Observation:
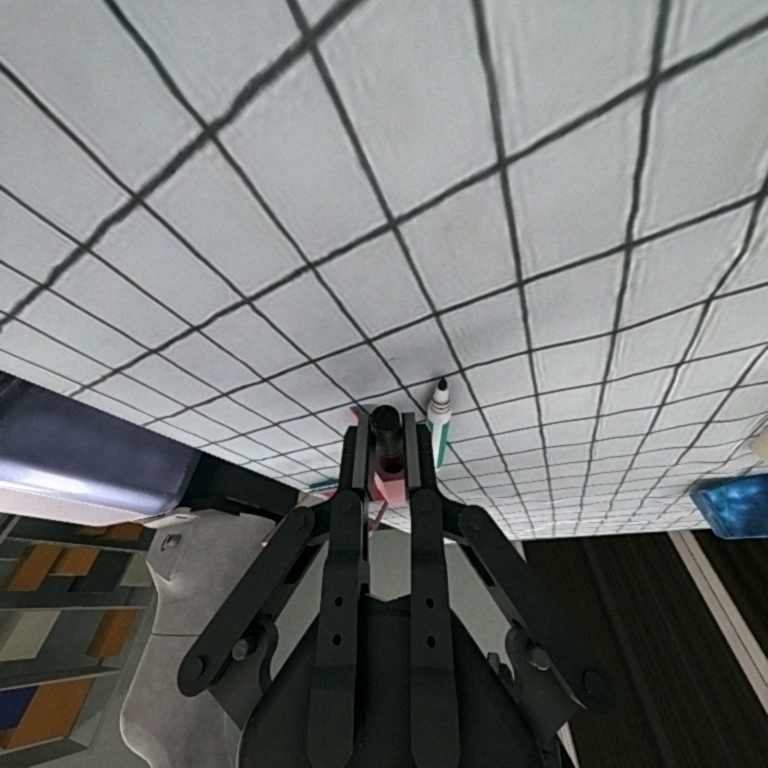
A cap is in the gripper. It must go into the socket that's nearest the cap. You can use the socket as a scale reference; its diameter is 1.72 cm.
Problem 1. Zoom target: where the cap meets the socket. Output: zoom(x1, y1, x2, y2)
zoom(320, 370, 450, 500)
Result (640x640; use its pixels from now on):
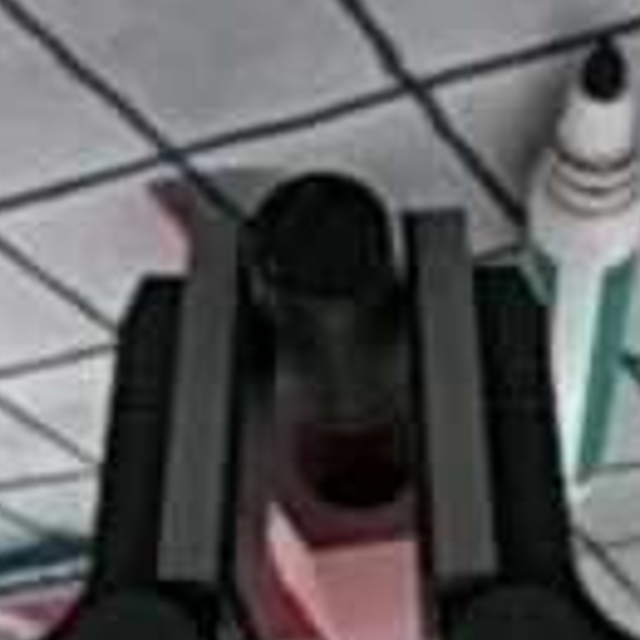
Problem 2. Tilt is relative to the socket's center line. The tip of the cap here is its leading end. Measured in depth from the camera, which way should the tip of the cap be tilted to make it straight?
Toward the camera
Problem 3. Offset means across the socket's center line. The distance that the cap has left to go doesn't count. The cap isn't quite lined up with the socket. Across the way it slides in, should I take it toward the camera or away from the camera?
toward
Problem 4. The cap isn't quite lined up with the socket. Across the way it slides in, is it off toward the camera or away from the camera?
away
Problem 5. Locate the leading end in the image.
[348, 368]
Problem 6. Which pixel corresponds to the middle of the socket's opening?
[358, 443]
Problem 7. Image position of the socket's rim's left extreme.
[292, 455]
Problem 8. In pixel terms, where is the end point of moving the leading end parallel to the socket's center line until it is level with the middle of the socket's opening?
[357, 423]
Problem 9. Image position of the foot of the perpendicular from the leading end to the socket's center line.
[349, 389]
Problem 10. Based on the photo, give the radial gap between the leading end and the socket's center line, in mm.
2.7 mm
